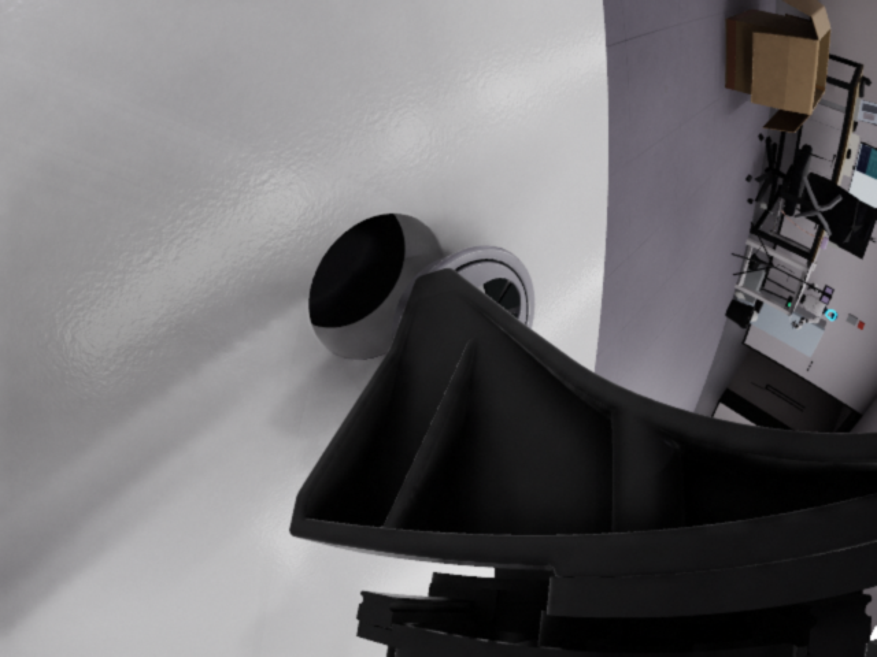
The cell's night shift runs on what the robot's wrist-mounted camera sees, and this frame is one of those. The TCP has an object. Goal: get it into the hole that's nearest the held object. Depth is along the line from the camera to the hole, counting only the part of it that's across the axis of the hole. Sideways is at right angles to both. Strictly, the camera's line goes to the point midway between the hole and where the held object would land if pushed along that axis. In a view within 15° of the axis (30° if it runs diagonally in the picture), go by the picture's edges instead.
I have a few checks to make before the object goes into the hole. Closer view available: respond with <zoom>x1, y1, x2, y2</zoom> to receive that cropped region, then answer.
<zoom>250, 70, 630, 450</zoom>
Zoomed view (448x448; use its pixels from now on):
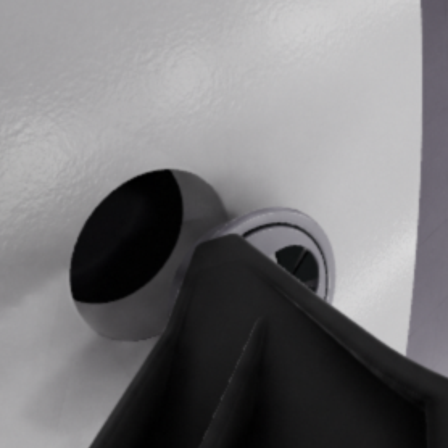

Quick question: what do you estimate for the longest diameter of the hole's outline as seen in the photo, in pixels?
186

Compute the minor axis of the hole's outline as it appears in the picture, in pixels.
139

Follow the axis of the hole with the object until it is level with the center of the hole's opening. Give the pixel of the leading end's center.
(217, 281)

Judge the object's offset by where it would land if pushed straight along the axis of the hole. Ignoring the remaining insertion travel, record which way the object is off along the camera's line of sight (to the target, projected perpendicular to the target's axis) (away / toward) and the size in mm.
Away, 26.5 mm

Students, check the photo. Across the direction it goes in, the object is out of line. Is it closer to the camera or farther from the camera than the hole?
Farther

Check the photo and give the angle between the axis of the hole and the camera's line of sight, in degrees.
41.3

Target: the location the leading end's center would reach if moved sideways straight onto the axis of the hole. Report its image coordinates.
(171, 271)

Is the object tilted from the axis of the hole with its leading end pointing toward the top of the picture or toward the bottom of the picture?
Down

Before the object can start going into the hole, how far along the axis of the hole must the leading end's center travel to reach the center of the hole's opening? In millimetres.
8.2 mm

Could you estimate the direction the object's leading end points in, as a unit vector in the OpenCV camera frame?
[-0.58, -0.36, 0.73]

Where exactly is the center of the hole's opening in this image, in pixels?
(155, 259)

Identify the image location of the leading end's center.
(234, 292)

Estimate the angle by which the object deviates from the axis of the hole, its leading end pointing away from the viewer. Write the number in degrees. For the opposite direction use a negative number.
+7.0

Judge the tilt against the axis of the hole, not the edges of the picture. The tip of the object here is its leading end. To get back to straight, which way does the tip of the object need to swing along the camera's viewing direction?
Toward the camera
